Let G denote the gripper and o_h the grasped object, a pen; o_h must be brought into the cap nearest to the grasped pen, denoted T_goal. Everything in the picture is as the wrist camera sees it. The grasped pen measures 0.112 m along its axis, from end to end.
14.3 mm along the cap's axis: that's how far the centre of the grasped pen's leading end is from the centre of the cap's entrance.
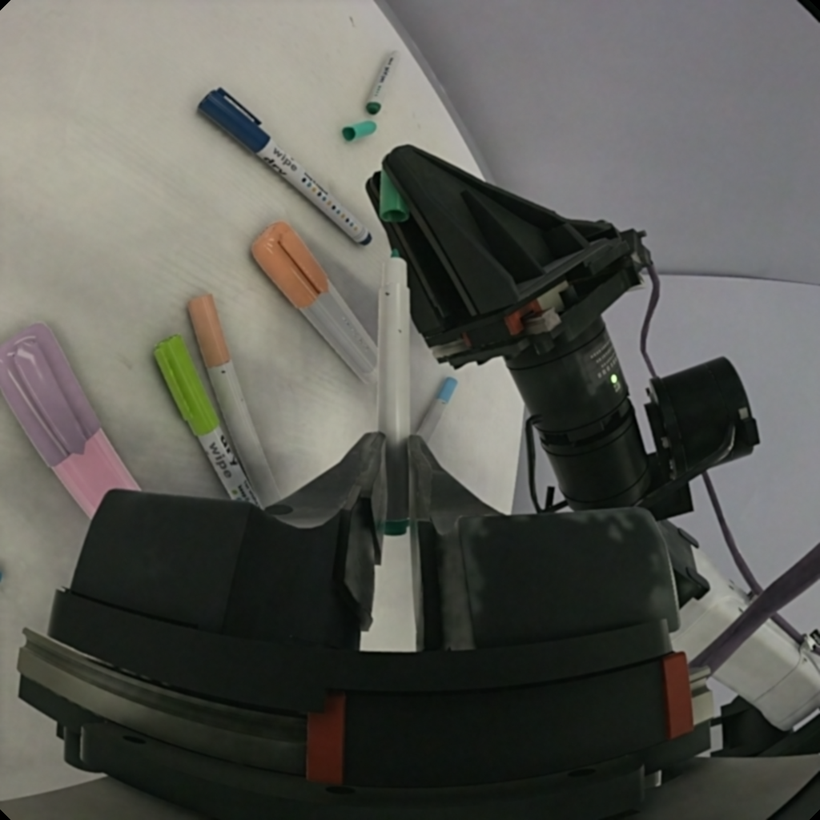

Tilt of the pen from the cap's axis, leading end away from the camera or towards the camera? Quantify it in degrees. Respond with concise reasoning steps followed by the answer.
If it were straight, the pen would be seen about 65° from end-on
It's seen about 60° from end-on
Its rear end leans 65 - 60 = 5° towards the camera, so its leading end points away from the camera
Answer: Away, 5°
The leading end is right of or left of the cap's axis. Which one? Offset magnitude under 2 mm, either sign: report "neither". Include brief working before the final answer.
Leading end at [394, 249], cap at [394, 215]
Gap along the axis ≈ 14.3 mm
Pushed straight in, it lands at [395, 219]
Its miss has a component of 0.9 px right
Scale that way ≈ 2.4 px/mm
Offset = 0.9 / 2.4 = 0.4 mm
Answer: neither
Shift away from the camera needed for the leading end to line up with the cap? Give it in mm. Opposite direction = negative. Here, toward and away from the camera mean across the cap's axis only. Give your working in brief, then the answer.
Leading end at [394, 249], cap at [394, 215]
Gap along the axis ≈ 14.3 mm
Pushed straight in, it lands at [395, 219]
Its miss has a component of 3.7 px away from the camera
Scale that way ≈ 1.13 px/mm
Offset = 3.7 / 1.13 = 3.3 mm
Answer: -3.3
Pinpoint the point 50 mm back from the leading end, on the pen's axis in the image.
[393, 367]
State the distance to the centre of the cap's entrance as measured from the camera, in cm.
17.0 cm
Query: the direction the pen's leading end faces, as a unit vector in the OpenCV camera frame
[0.00, -0.99, 0.11]
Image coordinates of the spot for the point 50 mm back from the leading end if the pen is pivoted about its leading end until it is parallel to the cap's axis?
[394, 369]
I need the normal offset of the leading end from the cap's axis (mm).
3.3 mm
